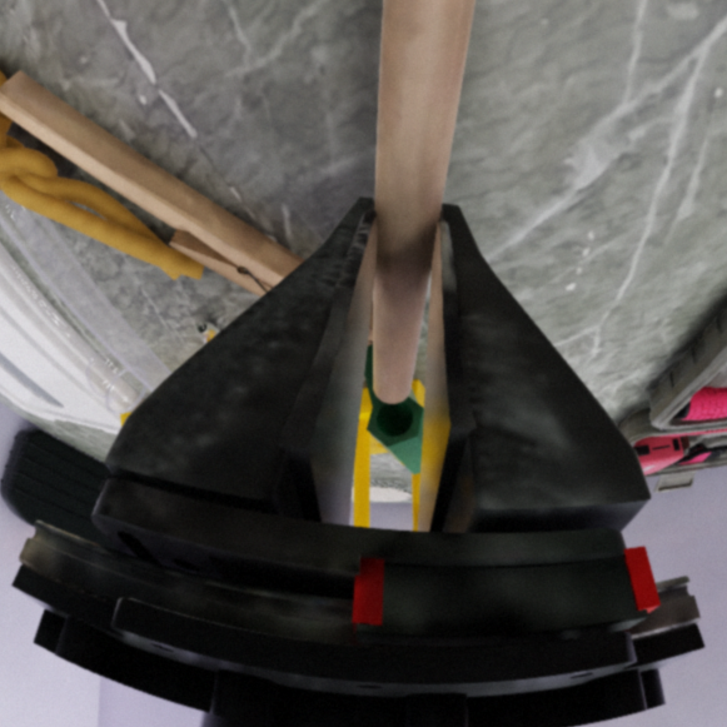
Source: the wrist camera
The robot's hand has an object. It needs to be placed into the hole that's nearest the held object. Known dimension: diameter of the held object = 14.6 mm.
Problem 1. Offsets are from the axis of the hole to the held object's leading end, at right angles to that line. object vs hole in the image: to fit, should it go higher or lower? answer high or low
low
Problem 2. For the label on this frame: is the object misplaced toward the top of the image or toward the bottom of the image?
Top
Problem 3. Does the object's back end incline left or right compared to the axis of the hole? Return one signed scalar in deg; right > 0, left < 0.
18
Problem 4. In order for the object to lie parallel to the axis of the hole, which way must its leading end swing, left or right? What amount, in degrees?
right, 18°
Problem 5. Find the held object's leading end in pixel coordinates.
(392, 386)
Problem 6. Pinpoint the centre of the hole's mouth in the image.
(394, 418)
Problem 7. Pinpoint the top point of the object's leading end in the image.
(392, 369)
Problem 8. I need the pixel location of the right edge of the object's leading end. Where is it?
(411, 387)
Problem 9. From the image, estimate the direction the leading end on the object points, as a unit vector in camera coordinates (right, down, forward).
[-0.10, 0.64, 0.77]
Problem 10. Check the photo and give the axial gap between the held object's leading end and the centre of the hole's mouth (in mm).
14.1 mm
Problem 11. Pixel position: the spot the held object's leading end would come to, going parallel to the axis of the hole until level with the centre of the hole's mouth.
(401, 401)
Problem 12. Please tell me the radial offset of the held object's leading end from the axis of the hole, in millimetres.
8.1 mm
